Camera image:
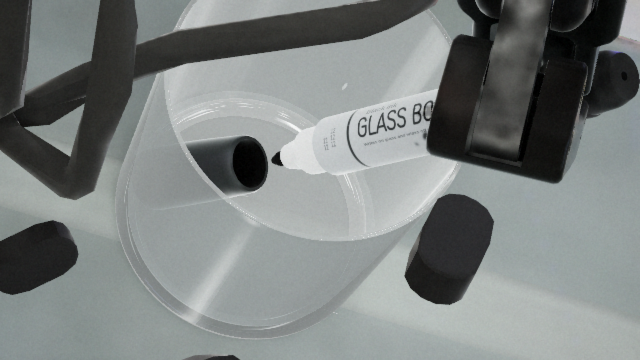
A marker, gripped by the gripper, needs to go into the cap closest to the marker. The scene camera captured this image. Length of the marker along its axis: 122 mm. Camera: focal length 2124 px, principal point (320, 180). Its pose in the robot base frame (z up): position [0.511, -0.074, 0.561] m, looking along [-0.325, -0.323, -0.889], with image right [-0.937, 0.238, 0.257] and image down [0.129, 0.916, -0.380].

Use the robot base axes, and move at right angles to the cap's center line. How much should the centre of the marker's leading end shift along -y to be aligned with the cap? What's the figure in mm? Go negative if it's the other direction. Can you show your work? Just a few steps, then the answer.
Move down in the image ≈ -0.2 mm, along [-0.03, 0.94, -0.35]
Move farther from the camera ≈ -1.6 mm, along [-0.86, -0.20, -0.47]
y: -0.2 × 0.94 + -1.6 × -0.2 = 0.1 mm
Answer: -0.1

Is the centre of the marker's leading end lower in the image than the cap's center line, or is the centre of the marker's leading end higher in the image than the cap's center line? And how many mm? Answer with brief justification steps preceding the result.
Leading end at (272, 160), cap at (249, 163)
Gap along the axis ≈ 7.2 mm
Pushed straight in, it lands at (253, 163)
Its miss has a component of 0.9 px down in the image
Scale that way ≈ 3.64 px/mm
Offset = 0.9 / 3.64 = 0.2 mm
Answer: Lower, 0.2 mm

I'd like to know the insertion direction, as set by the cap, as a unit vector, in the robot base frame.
[0.51, -0.28, -0.81]

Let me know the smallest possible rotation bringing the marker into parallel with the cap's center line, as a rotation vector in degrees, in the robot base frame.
[-2, -5, 0]

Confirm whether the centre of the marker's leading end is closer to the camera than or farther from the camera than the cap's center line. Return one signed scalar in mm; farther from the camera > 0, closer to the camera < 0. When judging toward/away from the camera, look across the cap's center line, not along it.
1.6

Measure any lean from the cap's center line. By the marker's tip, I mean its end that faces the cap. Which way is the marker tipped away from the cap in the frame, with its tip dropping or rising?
dropping

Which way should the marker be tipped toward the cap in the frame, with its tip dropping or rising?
rising

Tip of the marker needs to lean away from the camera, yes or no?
No

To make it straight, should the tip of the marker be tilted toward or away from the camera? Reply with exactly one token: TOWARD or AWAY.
TOWARD
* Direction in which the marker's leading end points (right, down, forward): [-0.68, 0.15, 0.71]
